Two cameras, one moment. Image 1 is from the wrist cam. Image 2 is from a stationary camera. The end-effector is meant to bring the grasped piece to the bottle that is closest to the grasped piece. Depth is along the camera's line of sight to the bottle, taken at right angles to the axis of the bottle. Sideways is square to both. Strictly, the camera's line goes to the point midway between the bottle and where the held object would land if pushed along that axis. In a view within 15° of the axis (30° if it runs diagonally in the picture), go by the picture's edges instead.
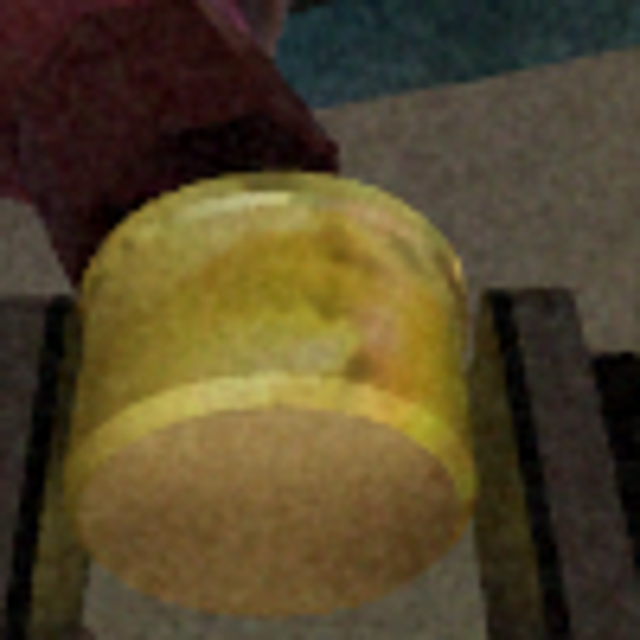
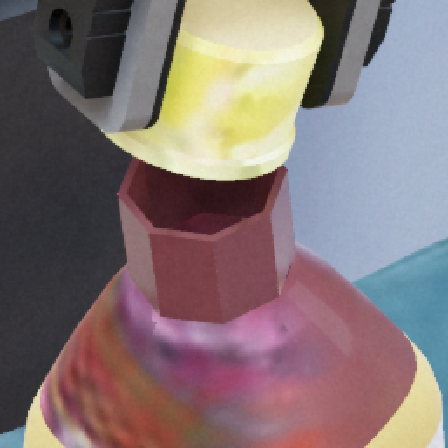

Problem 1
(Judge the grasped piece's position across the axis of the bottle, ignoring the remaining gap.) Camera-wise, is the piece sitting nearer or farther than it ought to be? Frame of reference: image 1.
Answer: farther

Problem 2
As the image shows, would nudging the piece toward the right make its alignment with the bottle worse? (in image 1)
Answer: Yes

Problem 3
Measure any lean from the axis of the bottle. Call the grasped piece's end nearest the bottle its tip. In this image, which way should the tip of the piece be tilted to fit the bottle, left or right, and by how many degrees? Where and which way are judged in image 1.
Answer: Left, 22 degrees
